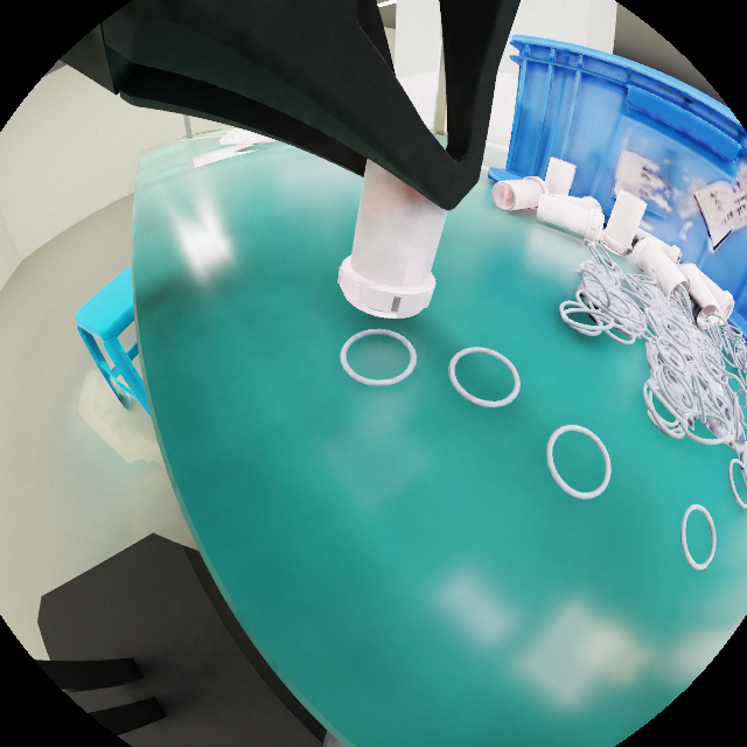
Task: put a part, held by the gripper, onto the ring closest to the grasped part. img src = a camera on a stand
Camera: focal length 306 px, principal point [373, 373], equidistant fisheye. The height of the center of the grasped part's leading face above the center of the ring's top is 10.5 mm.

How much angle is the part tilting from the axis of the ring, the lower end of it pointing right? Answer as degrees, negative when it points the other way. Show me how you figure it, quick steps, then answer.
Lower end at [383, 297]
30 mm back along its center line: [402, 209]
If it were straight, that would be at [387, 210]
The difference has a component of 15.3 px right
At about 3.6 px/mm, that's 15.3 / 3.6 = 4.2 mm
Its back end leans asin(4.2 / 30) = 8° that way, so its lower end points left
Answer: -8

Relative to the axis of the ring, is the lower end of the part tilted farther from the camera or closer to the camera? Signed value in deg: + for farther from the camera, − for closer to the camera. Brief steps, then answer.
If it were straight, the part would be seen about 54° from end-on
It's seen about 62° from end-on
Its back end leans 62 - 54 = 8° farther from the camera, so its lower end points closer to the camera
Answer: -8

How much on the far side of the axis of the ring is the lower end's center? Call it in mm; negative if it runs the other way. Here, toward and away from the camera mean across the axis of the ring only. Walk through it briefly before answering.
Lower end at [383, 297], ring at [378, 353]
Gap along the axis ≈ 10.5 mm
Pushed straight on, it lands at [382, 321]
Its miss has a component of 32.3 px farther from the camera
Scale that way ≈ 2.06 px/mm
Offset = 32.3 / 2.06 = 15.7 mm
Answer: 15.7
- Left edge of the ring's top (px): [340, 351]
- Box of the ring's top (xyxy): [340, 328, 416, 384]
